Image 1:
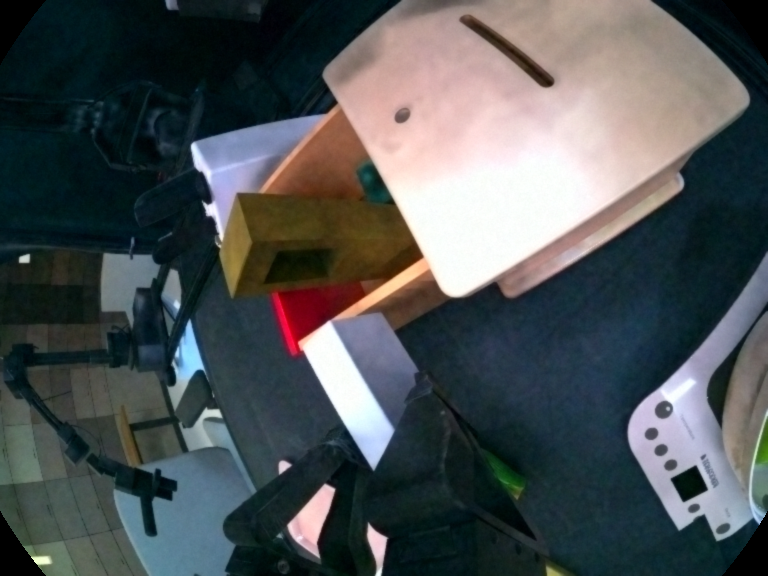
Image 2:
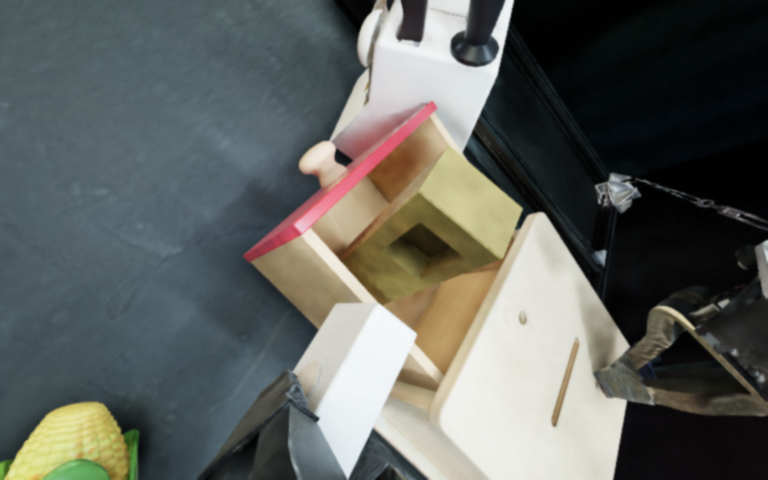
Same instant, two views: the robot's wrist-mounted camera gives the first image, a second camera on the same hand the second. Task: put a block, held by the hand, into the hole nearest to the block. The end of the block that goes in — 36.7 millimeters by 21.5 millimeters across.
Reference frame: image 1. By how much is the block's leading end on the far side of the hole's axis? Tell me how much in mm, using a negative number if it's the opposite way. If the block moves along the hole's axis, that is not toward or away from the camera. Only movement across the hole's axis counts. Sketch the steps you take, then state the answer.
Image 1: leading end at (343, 328), hole at (307, 265)
Image 2: leading end at (373, 316), hole at (418, 254)
Let g be the gap along the axis, d the offset away from image 1's camera, and s the offset to the right in image 1
s ≈ 2.4 mm
In image 1 it looks 31.9 mm out along the axis: 0.87 g + 0.5 d = 31.9
In image 2 it looks -3.4 mm across the axis (right is positive): -0.93 d + 0.36 s = -3.4
Solving: g = 34.0 mm, d = 4.6 mm
So: 4.6
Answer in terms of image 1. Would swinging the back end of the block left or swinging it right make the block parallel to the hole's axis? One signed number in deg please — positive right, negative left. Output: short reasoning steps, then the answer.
Leading end at (343, 328)
30 mm back along its center line: (378, 386)
If it were straight, that would be at (374, 388)
The difference has a component of 4.0 px right
At about 2.35 px/mm, that's 4.0 / 2.35 = 1.7 mm
Its back end leans asin(1.7 / 30) = 3° that way, so its leading end points left
So: -3
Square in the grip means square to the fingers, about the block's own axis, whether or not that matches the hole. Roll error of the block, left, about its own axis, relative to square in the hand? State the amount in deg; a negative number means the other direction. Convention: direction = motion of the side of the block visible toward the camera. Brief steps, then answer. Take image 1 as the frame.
Across its leading end, its midline runs from (330, 340) to (358, 314)
Square in the fingers, that would run from (327, 341) to (360, 314)
So it's rolled about 9° left
So: 9
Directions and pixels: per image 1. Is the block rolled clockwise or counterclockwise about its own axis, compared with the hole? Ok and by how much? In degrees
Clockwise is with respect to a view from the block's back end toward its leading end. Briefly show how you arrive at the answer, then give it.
Across its leading end, its midline runs from (330, 340) to (358, 314)
Matched to the hole, that would run from (333, 339) to (354, 315)
So it's rolled about 12° clockwise
So: 12° clockwise
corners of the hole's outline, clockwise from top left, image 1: (278, 250), (351, 247), (330, 276), (262, 284)
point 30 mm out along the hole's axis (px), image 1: (333, 320)
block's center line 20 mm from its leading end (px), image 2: (348, 361)
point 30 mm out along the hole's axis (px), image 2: (387, 309)
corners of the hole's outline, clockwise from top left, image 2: (380, 251), (419, 221), (465, 258), (418, 280)
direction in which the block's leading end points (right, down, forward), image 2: [0.47, -0.76, 0.45]
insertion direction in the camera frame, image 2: [0.48, -0.73, 0.50]
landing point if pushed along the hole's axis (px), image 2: (410, 254)
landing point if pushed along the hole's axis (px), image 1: (314, 267)
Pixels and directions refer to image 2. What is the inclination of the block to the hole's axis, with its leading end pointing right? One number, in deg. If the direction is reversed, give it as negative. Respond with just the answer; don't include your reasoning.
-1
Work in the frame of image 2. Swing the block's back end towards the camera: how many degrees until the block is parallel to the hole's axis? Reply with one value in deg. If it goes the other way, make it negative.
3
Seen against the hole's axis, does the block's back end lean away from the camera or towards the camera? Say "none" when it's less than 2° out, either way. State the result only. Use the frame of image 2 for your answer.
away
